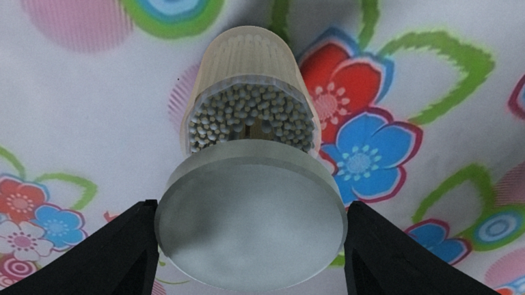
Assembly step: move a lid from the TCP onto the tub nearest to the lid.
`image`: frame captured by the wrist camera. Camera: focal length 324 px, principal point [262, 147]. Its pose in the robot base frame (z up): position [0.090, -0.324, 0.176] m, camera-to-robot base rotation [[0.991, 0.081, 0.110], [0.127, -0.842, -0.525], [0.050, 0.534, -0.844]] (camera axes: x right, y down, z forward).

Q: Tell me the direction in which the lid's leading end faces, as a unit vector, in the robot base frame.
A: [0.03, 0.02, -1.00]
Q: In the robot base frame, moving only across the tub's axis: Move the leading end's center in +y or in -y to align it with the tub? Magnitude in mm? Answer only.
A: 7 mm +y
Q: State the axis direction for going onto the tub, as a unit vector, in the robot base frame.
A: [0.00, 0.00, -1.00]
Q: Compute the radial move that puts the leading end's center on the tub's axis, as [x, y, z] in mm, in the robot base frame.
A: [-0.5, 7.1, 0.0]
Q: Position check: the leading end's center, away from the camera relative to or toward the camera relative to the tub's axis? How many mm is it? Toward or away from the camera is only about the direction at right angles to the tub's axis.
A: 7 mm away
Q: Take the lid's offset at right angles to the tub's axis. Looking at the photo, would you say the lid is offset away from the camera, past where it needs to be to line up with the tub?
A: Yes
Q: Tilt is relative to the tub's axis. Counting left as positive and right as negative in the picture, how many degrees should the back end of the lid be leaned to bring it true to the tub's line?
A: -1.6°
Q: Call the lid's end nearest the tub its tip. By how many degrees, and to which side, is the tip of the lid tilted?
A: 1.6° to the right
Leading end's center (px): [252, 214]
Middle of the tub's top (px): [251, 142]
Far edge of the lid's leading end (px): [254, 271]
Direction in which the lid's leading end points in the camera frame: [-0.02, -0.55, 0.84]
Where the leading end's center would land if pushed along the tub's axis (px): [250, 158]
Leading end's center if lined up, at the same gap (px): [253, 197]
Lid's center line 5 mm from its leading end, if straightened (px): [252, 226]
